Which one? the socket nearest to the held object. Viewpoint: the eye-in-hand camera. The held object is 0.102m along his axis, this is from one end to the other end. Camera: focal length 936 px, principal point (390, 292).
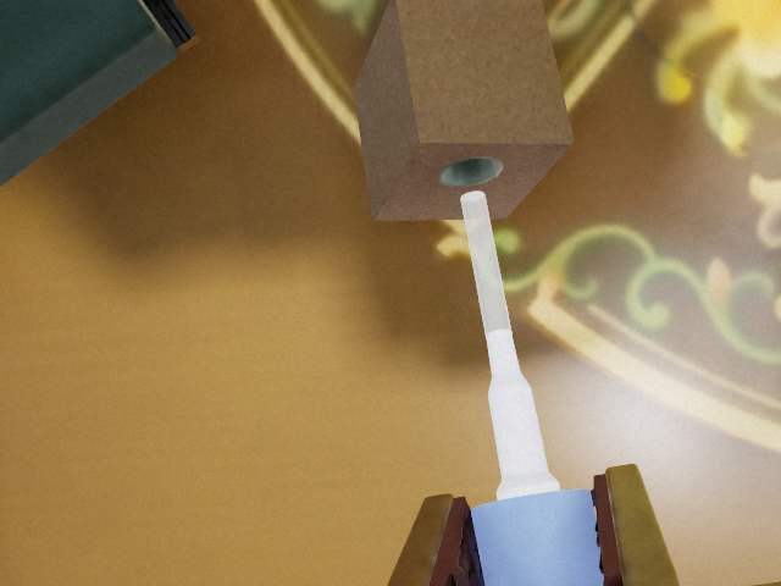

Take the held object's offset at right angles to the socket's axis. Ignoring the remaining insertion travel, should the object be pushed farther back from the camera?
No.
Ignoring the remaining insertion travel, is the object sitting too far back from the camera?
Yes.
